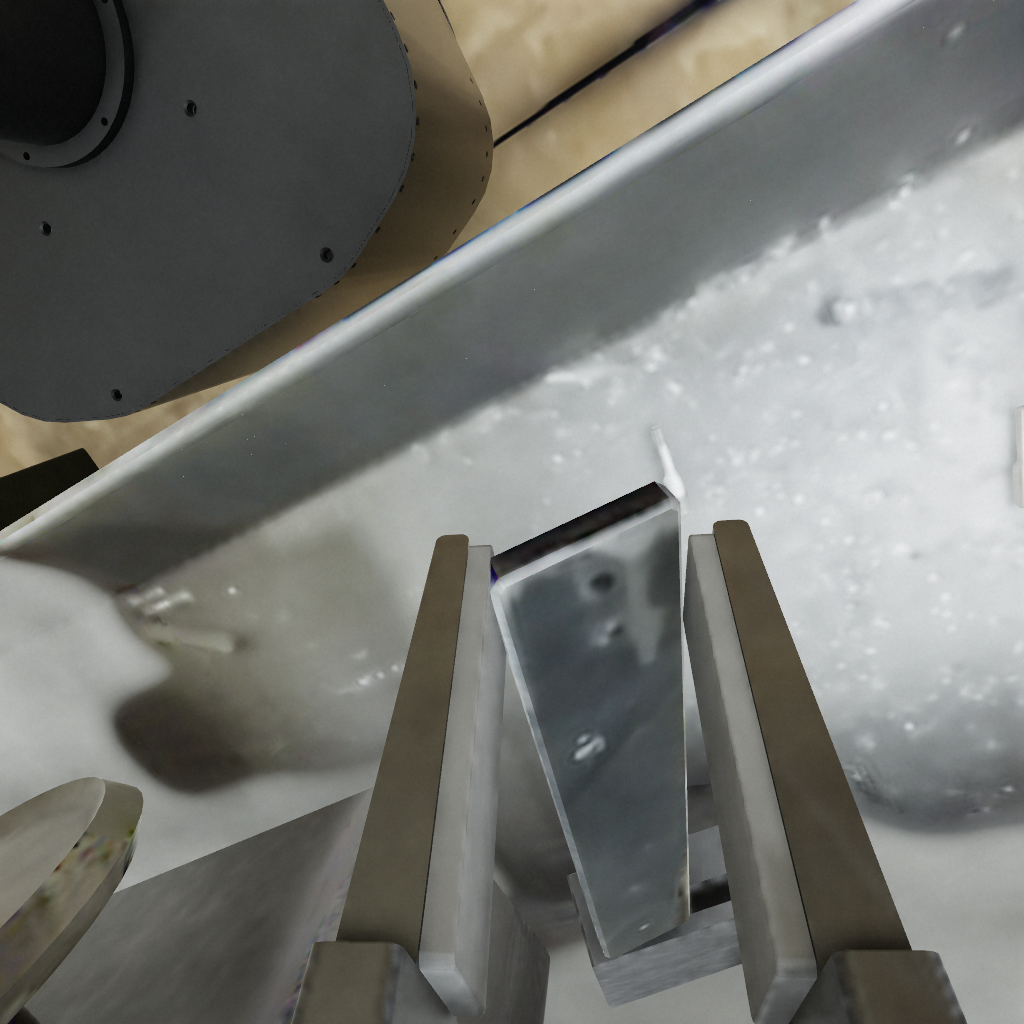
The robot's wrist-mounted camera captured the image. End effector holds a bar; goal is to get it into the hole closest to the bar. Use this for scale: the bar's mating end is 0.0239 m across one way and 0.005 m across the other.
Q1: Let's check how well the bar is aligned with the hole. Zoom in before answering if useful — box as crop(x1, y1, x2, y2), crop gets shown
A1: crop(480, 684, 820, 1024)
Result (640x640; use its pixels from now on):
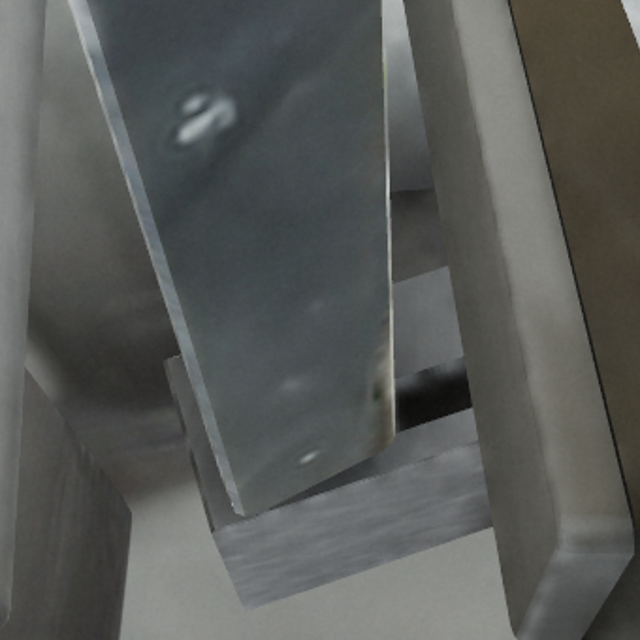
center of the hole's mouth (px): (420,397)
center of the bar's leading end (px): (313,464)
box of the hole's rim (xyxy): [325, 349, 512, 447]
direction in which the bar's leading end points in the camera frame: [0.19, 0.76, 0.62]
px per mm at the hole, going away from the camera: 8.3
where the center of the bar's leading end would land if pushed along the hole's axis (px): (314,469)
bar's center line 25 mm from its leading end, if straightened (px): (300,401)
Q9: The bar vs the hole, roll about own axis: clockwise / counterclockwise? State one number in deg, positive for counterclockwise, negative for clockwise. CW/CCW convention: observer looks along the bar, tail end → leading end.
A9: +8
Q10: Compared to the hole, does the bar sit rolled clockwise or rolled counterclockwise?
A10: counterclockwise
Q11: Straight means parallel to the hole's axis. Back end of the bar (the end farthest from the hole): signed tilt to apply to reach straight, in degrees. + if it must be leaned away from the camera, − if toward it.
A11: -5°
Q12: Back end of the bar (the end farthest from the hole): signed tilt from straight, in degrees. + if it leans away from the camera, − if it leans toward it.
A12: 5°
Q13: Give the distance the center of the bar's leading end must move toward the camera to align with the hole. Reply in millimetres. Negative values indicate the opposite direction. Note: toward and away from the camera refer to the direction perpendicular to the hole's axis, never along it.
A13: -8.6
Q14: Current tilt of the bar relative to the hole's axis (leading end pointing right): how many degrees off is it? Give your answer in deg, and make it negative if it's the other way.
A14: 0
